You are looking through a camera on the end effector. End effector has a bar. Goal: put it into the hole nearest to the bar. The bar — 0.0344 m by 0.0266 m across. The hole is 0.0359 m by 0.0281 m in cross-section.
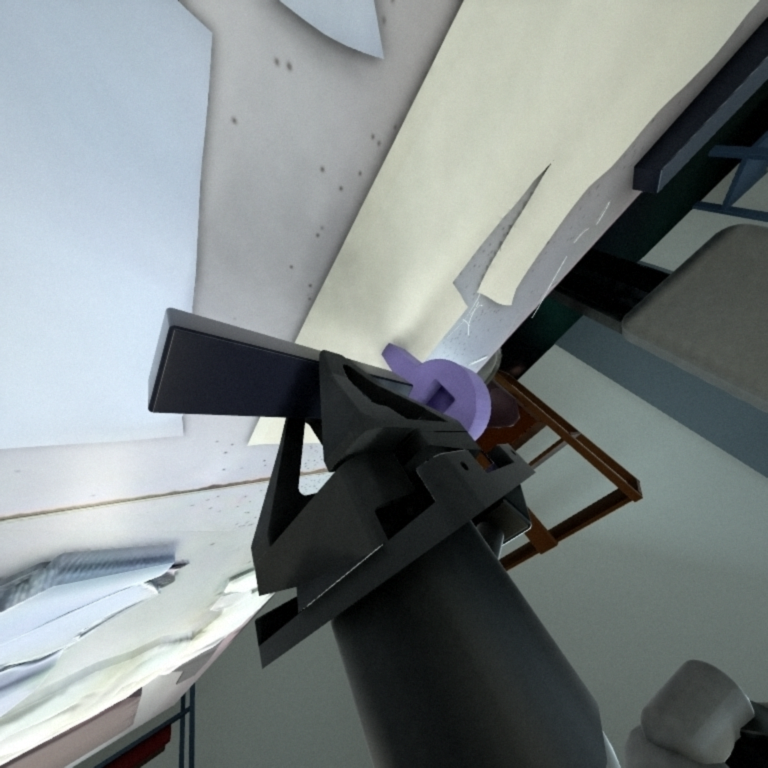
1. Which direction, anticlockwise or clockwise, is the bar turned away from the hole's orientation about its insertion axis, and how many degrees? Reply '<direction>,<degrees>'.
anticlockwise,13.5
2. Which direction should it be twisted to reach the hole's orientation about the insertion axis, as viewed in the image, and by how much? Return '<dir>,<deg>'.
clockwise,13.5
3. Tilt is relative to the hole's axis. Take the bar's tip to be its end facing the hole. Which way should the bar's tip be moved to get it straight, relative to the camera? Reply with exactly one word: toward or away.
toward
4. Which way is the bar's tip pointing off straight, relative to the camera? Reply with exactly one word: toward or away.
away
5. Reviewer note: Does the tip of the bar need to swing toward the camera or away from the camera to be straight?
The tip needs to swing 3.2° toward the camera.
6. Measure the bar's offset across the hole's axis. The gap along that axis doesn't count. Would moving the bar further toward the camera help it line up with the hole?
Yes
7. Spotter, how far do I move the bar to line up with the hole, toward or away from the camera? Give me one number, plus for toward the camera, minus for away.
+16 mm
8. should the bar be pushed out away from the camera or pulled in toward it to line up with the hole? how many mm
pulled in toward the camera, 16 mm
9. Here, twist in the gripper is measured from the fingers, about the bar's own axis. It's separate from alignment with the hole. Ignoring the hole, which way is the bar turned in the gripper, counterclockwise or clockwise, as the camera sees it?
It's turned counterclockwise in the gripper.
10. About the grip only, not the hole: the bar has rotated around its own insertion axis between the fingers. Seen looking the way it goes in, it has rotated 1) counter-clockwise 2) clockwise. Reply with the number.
1
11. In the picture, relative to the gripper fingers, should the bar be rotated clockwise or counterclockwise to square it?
It should be rotated clockwise.
